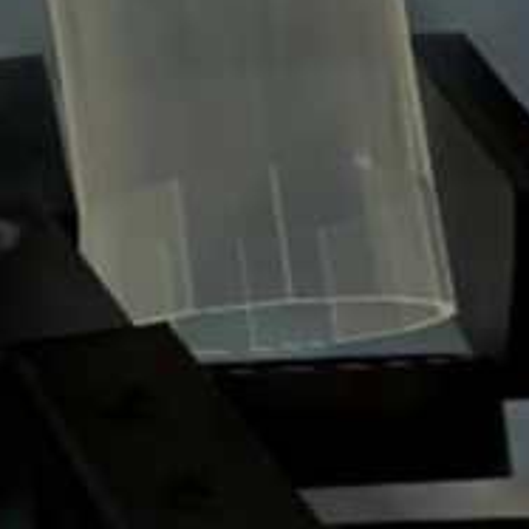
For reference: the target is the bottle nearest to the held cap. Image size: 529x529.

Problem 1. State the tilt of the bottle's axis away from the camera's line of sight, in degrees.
83.1

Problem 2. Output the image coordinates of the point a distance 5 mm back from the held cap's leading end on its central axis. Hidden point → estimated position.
(275, 417)

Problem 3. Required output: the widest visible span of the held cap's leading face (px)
437

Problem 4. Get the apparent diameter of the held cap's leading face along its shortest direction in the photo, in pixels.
15

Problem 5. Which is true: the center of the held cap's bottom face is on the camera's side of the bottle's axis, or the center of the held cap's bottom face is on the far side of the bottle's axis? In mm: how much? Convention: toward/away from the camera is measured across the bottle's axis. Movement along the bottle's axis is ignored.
Hard to tell from this view: probably between 4 mm to the camera's side and 6 mm to the far side. I'd look again from closer, or from another side.

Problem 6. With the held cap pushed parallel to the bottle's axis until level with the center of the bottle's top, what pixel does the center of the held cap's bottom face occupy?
(265, 326)

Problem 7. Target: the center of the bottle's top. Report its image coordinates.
(270, 329)

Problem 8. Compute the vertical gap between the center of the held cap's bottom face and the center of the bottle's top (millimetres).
3

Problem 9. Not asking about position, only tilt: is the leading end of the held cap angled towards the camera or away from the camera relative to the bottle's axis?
Towards

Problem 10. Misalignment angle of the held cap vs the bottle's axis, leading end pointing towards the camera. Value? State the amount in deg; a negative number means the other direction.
7.5

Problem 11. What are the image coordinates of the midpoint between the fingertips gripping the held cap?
(213, 127)

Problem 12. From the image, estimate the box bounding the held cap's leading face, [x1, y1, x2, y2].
[58, 351, 494, 375]

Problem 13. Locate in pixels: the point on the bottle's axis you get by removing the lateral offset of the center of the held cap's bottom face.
(275, 364)

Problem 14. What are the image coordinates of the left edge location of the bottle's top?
(90, 345)

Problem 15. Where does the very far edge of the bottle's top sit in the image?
(273, 349)
